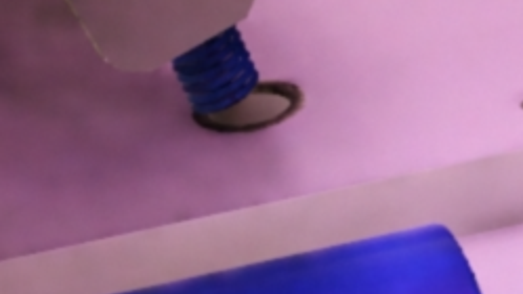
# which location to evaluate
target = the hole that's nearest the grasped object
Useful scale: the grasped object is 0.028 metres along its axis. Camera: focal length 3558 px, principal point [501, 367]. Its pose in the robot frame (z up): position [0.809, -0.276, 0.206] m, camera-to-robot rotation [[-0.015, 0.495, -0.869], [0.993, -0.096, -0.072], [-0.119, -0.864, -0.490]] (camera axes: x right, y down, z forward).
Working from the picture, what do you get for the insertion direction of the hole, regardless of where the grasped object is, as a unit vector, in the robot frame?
[0.00, 0.00, -1.00]

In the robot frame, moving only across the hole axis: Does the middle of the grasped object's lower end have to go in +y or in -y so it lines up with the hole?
+y

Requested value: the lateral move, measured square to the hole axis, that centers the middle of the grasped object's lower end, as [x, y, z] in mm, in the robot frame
[-3.9, 1.7, 0.0]

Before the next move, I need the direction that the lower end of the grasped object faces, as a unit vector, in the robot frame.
[-0.05, 0.23, -0.97]

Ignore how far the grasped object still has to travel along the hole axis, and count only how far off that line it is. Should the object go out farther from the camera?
Yes

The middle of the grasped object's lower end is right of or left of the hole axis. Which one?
left

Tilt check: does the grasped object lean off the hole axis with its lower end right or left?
right

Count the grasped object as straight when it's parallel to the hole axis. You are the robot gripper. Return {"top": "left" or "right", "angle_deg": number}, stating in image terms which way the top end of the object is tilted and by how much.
{"top": "left", "angle_deg": 13}

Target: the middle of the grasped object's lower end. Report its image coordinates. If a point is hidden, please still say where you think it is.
[226, 93]

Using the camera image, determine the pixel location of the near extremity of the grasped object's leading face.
[228, 109]

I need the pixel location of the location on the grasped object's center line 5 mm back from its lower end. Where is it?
[208, 54]

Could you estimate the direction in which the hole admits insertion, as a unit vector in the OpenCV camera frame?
[0.12, 0.86, 0.49]

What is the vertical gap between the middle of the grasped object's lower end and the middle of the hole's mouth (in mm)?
3.6

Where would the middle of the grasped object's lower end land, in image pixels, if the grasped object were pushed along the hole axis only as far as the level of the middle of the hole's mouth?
[231, 122]

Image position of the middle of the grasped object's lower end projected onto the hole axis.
[243, 76]
